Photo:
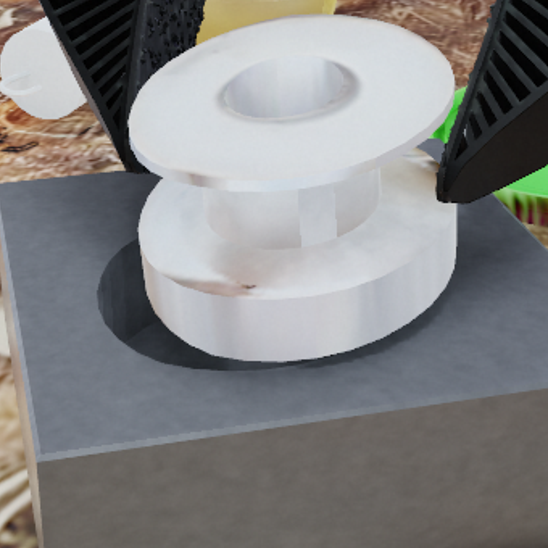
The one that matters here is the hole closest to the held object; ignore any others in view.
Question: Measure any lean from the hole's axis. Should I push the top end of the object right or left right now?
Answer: Right
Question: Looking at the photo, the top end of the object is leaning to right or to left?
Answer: left
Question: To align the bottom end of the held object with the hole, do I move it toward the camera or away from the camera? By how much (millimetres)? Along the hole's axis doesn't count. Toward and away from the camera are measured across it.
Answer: 0.3 mm away
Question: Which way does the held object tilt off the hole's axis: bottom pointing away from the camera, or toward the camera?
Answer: away
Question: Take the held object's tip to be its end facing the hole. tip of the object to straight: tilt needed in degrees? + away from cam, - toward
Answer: -8°
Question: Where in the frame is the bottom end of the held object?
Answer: (291, 254)
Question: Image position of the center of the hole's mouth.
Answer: (246, 282)
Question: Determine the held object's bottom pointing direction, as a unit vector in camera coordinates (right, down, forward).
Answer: [0.08, 0.84, 0.54]
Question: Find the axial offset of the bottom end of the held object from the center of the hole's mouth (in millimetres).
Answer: 5.4
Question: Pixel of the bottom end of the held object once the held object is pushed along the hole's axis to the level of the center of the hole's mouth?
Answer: (291, 283)
